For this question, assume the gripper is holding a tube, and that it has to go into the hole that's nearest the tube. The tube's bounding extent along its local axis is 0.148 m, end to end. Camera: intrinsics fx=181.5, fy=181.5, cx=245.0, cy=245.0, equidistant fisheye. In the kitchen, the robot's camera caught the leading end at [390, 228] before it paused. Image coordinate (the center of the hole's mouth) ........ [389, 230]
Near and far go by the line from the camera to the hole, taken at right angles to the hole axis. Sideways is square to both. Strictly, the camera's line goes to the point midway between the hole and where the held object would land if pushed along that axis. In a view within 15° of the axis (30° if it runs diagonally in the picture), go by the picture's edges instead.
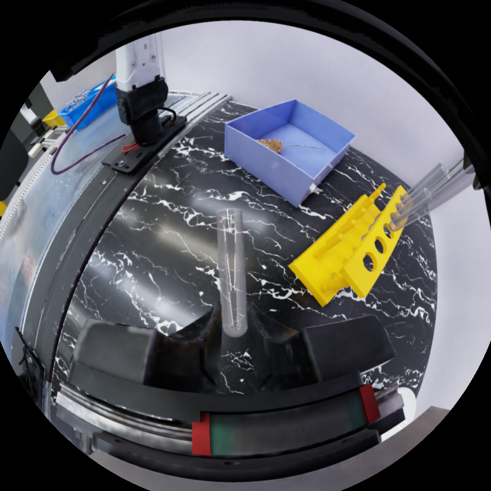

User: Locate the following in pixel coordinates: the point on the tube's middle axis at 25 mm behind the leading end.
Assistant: [404, 220]
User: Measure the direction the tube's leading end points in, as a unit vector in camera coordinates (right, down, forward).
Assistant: [-0.16, 0.32, 0.93]
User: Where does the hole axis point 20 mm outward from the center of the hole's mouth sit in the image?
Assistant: [399, 223]
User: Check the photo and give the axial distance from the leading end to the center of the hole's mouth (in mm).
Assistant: 1.7
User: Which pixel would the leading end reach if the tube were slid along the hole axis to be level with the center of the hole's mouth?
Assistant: [389, 228]
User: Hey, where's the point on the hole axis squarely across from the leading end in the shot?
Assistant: [389, 230]
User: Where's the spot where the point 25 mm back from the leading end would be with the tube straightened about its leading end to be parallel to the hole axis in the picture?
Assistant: [403, 219]
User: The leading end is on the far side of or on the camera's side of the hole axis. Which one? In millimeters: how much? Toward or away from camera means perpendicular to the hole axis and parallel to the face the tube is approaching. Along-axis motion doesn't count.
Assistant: Hard to tell from this view: probably between 2.0 mm to the camera's side and 9.0 mm to the far side. A closer look or another angle would help.
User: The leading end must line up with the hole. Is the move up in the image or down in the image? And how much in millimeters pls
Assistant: 2.3 mm down
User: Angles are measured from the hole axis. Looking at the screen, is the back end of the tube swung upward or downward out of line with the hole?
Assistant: downward
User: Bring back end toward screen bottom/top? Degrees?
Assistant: Toward screen top, 4°
